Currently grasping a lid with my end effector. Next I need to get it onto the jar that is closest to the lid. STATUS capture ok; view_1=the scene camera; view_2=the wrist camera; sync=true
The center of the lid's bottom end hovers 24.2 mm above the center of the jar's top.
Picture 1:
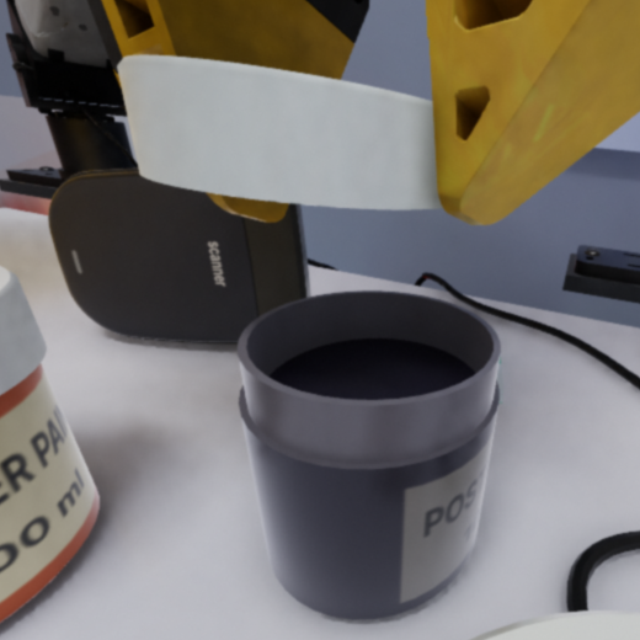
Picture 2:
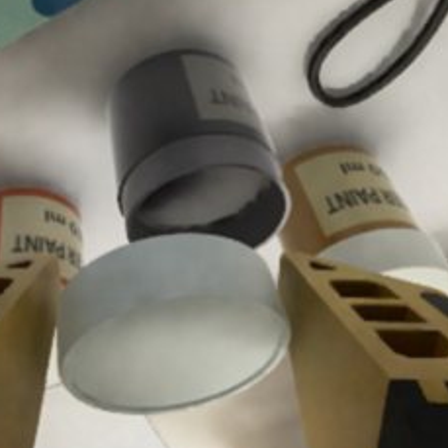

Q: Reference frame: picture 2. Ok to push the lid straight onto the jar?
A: No. Move the lid 16.2 mm right and 5.5 mm to the far side. Then guide it straight on.
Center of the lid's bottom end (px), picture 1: (319, 188)
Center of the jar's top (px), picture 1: (377, 332)
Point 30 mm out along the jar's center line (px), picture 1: (377, 164)
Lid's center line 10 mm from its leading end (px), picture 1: (317, 129)
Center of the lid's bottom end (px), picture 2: (165, 300)
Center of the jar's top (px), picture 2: (208, 220)
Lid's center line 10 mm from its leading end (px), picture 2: (172, 339)
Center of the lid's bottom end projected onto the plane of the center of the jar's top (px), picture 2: (151, 221)
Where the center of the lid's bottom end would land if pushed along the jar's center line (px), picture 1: (327, 306)
